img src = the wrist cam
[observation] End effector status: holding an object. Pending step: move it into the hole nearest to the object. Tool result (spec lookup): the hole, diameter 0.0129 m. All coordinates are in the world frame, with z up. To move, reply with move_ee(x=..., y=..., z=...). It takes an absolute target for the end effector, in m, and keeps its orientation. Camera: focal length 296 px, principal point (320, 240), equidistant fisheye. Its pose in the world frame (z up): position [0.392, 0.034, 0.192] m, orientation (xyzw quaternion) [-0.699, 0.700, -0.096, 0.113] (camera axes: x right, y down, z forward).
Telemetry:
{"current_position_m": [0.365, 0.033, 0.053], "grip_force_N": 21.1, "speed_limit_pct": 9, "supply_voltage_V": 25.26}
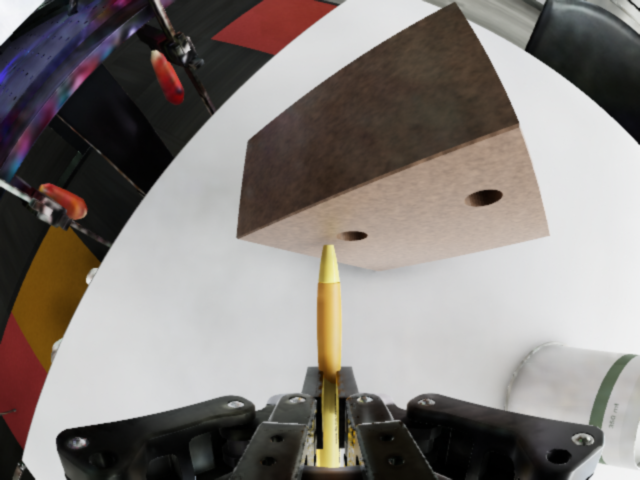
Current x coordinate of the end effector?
0.365 m
